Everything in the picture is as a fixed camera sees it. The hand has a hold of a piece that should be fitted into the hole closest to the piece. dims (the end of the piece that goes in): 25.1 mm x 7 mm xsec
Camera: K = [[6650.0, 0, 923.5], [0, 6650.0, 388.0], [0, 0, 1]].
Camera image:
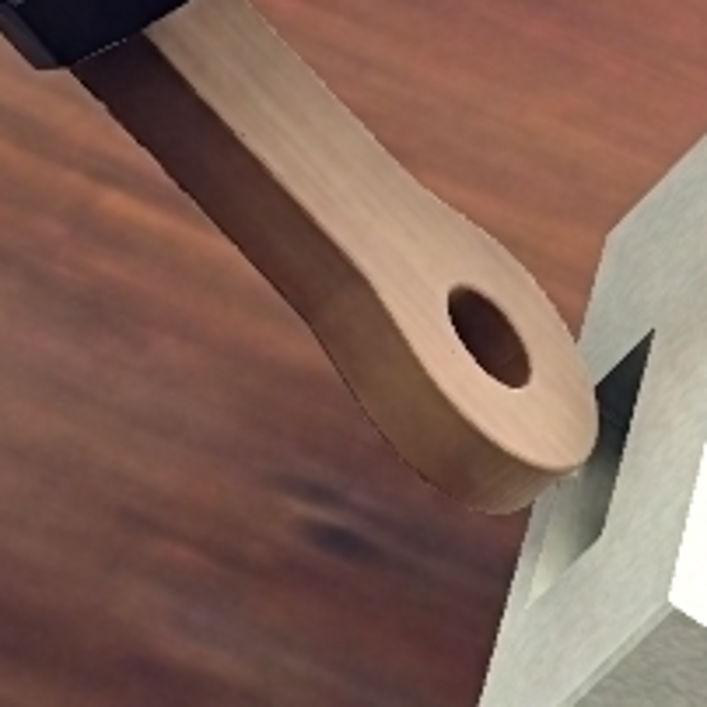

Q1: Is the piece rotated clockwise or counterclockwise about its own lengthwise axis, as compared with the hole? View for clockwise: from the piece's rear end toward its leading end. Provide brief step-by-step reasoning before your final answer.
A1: Across its leading end, its midline runs from x=532, y=493 to x=596, y=446
Matched to the hole, that would run from x=533, y=491 to x=595, y=448
So it's rolled about 5° counterclockwise
Final answer: Counterclockwise
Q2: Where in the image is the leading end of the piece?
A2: x=564, y=470
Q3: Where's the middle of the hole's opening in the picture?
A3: x=591, y=465
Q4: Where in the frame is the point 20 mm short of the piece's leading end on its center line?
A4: x=395, y=289
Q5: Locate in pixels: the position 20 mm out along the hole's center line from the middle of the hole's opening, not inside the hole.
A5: x=389, y=324
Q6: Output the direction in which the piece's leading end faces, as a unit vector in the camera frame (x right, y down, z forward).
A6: [0.65, 0.71, 0.27]
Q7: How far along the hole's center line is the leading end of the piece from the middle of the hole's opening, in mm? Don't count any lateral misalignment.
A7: 1.4 mm
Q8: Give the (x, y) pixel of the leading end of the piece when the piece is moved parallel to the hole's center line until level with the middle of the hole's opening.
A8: x=578, y=479
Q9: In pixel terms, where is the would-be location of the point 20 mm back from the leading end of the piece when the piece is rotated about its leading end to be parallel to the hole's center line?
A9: x=361, y=329
